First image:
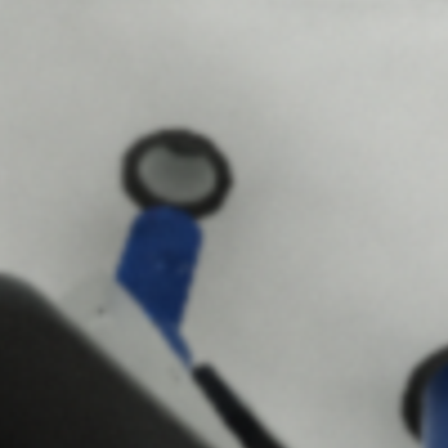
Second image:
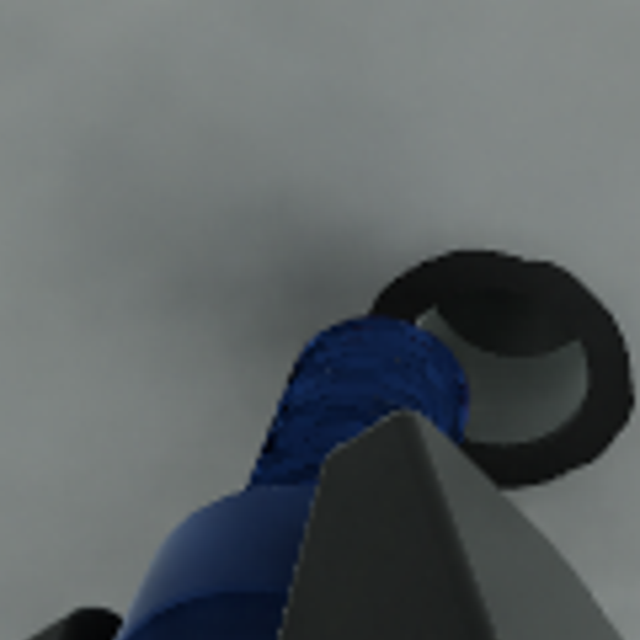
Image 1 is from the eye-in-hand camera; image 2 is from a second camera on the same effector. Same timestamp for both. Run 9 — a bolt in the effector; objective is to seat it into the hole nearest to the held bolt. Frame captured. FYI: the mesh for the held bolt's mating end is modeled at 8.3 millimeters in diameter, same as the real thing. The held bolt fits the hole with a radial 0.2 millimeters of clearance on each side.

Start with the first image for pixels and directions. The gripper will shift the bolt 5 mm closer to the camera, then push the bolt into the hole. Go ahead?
Yes. It's already straight, so go ahead.
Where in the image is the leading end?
(166, 234)
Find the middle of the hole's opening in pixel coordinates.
(176, 176)
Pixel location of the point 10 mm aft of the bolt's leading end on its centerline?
(150, 291)
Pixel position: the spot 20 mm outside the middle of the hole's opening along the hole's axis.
(150, 290)
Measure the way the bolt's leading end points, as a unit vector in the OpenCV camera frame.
[0.15, -0.62, 0.77]
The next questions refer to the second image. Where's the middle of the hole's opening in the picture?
(494, 372)
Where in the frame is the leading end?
(380, 392)
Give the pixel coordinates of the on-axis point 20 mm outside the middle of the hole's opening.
(440, 605)
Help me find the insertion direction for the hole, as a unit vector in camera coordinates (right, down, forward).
[0.15, -0.45, 0.88]
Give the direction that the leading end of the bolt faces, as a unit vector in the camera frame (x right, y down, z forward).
[0.16, -0.43, 0.89]
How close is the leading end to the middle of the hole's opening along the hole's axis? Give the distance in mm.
4 mm
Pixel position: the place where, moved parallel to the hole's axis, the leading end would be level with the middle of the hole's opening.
(394, 346)
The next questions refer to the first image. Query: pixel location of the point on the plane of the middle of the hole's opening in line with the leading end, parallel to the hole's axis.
(172, 209)
